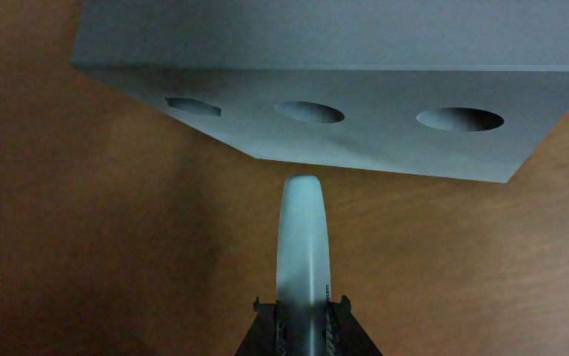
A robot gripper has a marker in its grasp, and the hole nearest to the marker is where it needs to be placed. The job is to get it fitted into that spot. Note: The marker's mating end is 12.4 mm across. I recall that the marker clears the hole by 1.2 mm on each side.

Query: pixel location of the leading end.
[302, 175]

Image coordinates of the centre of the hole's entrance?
[309, 113]

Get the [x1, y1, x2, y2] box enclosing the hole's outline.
[275, 101, 344, 123]

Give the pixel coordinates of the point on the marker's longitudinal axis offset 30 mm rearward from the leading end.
[303, 309]

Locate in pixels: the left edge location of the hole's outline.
[274, 107]

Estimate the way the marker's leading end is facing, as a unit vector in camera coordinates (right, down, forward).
[-0.01, -1.00, 0.07]

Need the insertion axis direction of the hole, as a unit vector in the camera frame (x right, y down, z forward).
[0.16, -0.98, 0.11]

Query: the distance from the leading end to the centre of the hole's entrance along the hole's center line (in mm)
12 mm

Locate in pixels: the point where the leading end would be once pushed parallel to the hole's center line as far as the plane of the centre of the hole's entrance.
[310, 123]

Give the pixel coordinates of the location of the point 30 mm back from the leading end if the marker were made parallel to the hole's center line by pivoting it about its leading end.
[280, 308]

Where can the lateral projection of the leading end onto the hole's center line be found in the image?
[300, 169]

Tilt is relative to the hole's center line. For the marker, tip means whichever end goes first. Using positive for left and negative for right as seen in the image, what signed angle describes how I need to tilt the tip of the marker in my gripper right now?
-10°

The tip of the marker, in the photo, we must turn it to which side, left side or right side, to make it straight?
right

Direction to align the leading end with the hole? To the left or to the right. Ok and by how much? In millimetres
Left, 1 mm

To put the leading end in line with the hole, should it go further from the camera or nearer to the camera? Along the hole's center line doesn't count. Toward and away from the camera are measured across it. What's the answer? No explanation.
Nearer

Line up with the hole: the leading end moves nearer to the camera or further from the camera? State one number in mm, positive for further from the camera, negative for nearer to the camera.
-9

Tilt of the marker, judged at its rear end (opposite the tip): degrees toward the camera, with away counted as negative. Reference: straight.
-3°

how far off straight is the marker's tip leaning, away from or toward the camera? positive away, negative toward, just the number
-3°
